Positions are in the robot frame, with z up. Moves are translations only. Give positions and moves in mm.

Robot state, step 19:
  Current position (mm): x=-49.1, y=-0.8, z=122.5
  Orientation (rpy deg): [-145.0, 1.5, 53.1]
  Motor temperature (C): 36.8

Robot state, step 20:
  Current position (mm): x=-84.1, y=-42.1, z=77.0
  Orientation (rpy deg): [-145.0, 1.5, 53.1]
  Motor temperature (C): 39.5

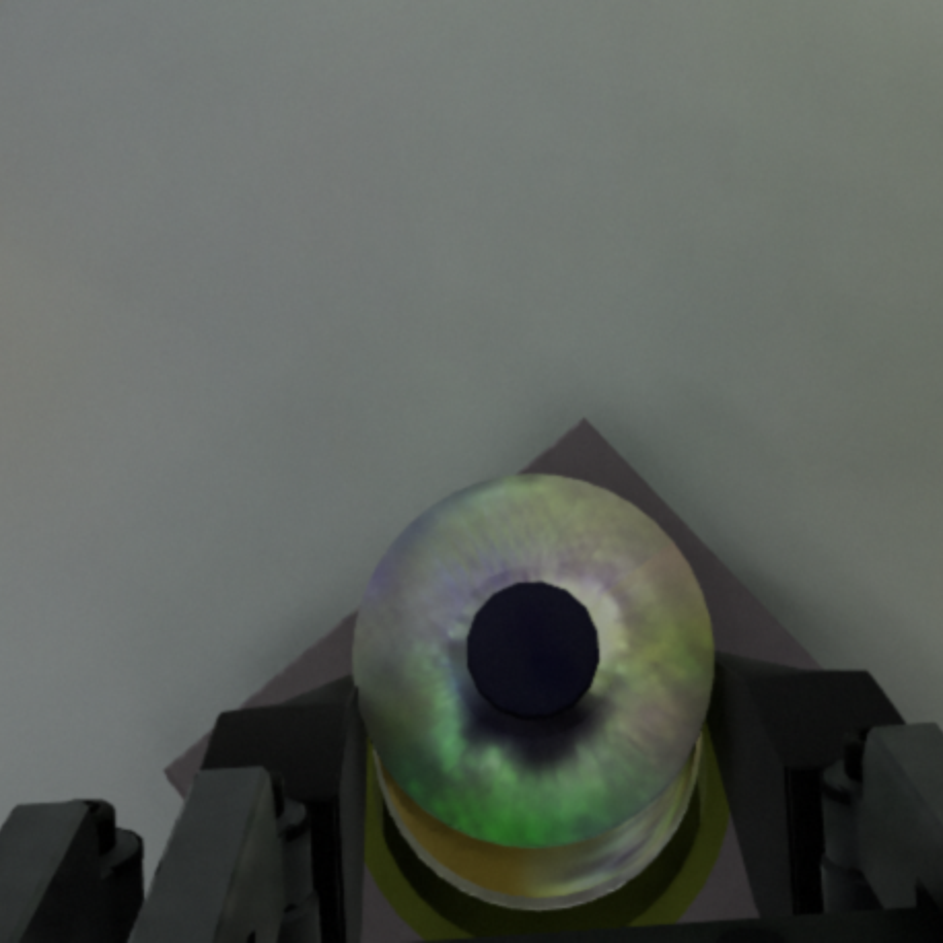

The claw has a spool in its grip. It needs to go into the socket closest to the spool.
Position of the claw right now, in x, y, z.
x=-84.1, y=-42.1, z=77.0
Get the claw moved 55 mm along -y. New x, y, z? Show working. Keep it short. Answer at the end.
Now at x=-84.1, y=-42.1, z=77.0
Move by x=0.0, y=-55.0, z=0.0
x: -84.1 + 0.0 = -84.1
y: -42.1 - 55.0 = -97.1
z: 77.0 + 0.0 = 77.0
Answer: x=-84.1, y=-97.1, z=77.0
